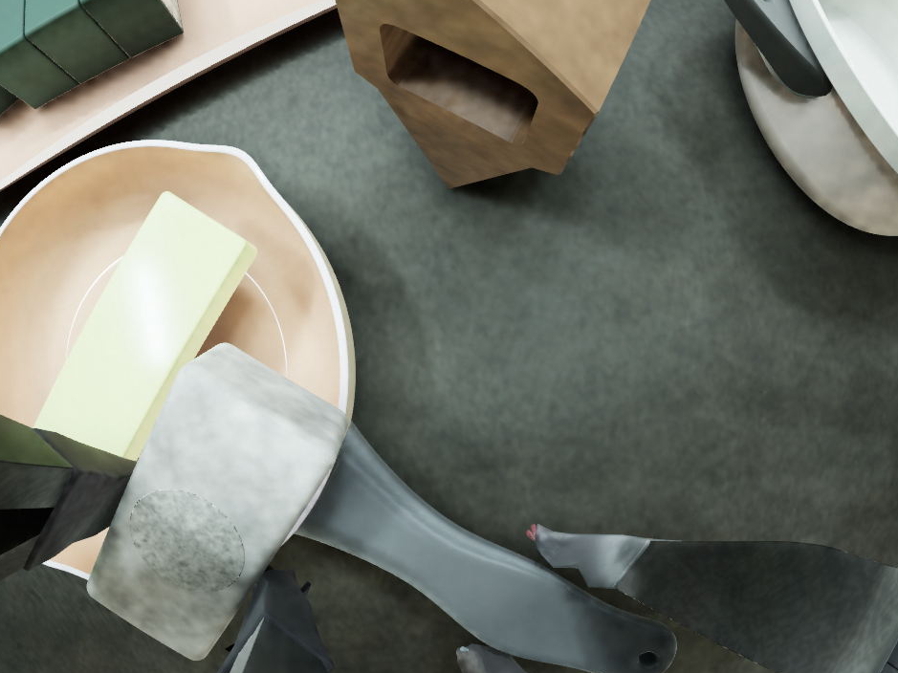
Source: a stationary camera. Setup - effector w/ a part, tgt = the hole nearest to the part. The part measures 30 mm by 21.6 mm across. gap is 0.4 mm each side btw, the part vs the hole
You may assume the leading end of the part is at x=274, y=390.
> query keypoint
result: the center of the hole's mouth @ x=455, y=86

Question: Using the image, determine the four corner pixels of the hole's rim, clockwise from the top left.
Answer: x=377, y=18, x=541, y=95, x=521, y=148, x=388, y=81
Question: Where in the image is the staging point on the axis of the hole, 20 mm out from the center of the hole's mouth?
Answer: x=399, y=174
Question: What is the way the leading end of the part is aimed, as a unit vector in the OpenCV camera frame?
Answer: [0.50, -0.86, -0.10]
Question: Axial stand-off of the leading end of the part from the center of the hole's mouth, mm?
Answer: 63.4 mm
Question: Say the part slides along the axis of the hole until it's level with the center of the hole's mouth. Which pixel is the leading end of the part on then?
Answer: x=454, y=98
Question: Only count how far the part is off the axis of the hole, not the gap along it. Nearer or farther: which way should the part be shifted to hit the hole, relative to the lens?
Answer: Nearer
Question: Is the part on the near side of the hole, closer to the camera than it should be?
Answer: No
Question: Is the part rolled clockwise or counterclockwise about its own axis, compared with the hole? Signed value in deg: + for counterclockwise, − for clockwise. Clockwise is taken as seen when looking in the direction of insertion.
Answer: -9
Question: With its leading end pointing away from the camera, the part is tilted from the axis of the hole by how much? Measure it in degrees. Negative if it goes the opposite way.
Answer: -12
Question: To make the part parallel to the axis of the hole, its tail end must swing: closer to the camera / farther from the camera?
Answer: closer
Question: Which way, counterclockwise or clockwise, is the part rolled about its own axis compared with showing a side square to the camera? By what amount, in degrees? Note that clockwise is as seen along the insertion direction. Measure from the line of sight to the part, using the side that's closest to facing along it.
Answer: counterclockwise, 4°
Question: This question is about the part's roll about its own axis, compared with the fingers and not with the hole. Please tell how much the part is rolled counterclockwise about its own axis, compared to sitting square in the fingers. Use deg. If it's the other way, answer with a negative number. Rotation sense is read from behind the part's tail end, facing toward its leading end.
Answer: -9
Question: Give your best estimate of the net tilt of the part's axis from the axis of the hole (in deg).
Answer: 12°
